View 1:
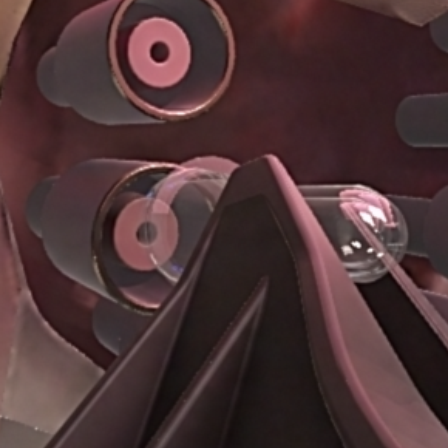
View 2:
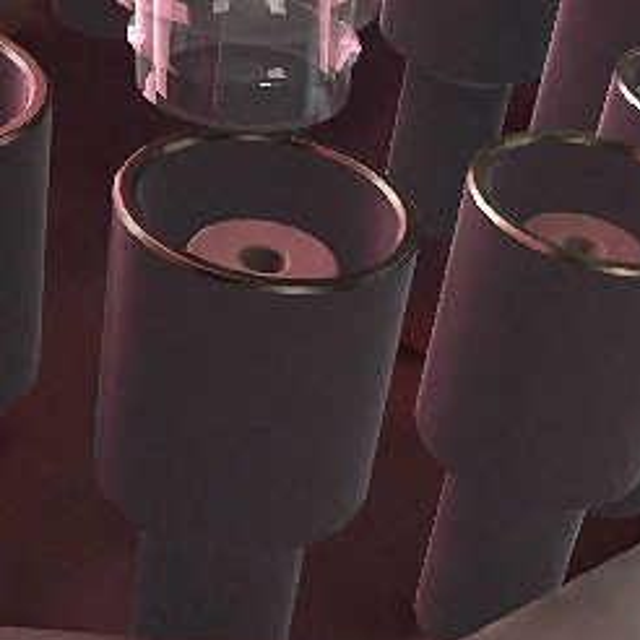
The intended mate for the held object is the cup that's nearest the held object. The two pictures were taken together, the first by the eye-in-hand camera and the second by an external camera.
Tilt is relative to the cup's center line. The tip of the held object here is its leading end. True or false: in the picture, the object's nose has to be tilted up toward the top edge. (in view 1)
True
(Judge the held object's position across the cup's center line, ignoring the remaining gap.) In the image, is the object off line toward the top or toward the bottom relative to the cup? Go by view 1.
Toward the top
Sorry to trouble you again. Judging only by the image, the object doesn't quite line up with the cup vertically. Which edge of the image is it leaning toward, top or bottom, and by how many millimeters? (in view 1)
Top, 4.4 mm
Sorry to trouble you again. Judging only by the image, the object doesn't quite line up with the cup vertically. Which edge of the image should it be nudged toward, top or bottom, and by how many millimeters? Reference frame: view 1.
Bottom, 4.4 mm
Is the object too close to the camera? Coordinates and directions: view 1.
Yes.
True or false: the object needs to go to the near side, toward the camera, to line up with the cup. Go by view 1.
False
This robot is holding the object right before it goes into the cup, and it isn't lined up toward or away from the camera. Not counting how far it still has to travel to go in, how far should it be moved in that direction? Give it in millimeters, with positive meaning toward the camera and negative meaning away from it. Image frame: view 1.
-3.1 mm
